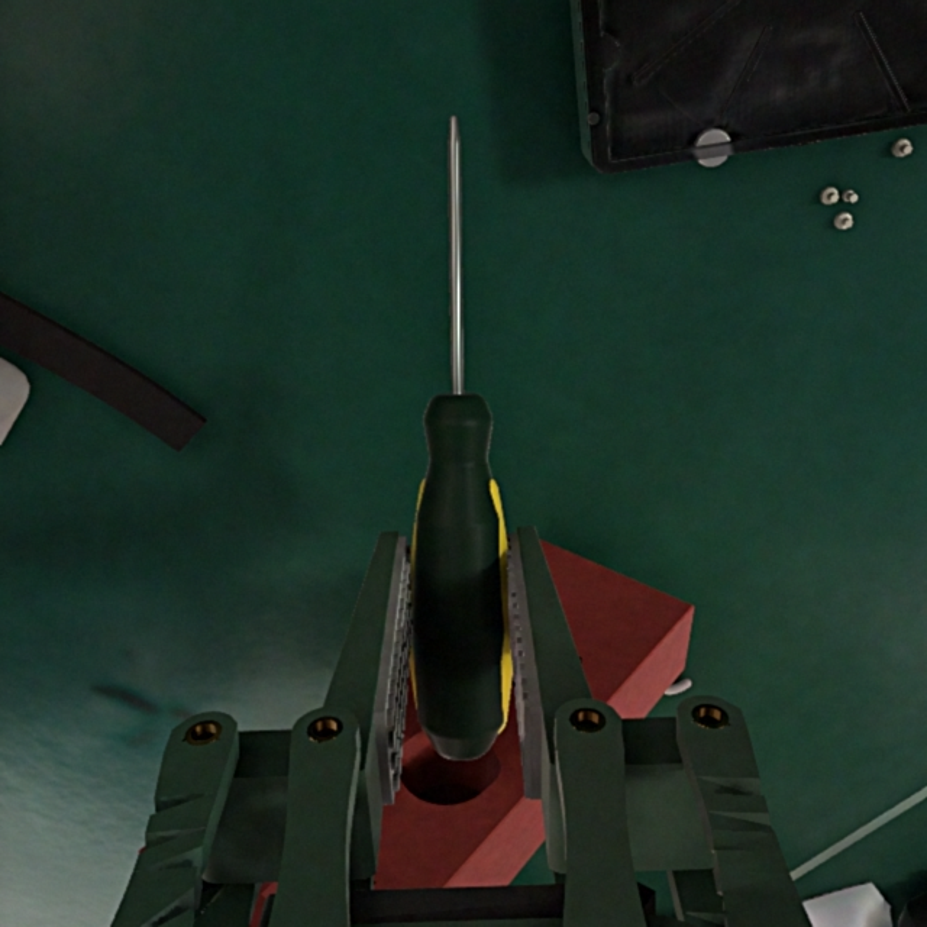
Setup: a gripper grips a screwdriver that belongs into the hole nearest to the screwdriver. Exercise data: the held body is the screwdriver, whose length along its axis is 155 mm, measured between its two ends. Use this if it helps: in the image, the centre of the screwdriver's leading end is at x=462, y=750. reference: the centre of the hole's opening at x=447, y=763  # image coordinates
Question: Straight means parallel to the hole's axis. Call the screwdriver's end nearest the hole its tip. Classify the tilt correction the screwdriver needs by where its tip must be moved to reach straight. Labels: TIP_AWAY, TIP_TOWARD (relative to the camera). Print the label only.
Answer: TIP_AWAY

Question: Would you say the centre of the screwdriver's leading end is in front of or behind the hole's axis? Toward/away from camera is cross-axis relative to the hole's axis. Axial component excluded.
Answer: Behind

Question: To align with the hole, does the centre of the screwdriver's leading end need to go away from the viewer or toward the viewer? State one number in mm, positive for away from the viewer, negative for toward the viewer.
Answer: -1.7

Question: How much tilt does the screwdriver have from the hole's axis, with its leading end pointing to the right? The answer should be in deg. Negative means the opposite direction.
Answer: -1

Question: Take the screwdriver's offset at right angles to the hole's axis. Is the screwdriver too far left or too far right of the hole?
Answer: right

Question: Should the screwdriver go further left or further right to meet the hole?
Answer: left
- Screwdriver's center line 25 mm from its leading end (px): x=461, y=660
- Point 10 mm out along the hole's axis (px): x=446, y=735
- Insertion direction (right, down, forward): [0.01, 0.87, 0.49]
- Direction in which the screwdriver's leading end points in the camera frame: [0.01, 0.98, 0.19]
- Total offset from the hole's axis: 4.3 mm
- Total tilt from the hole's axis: 19°
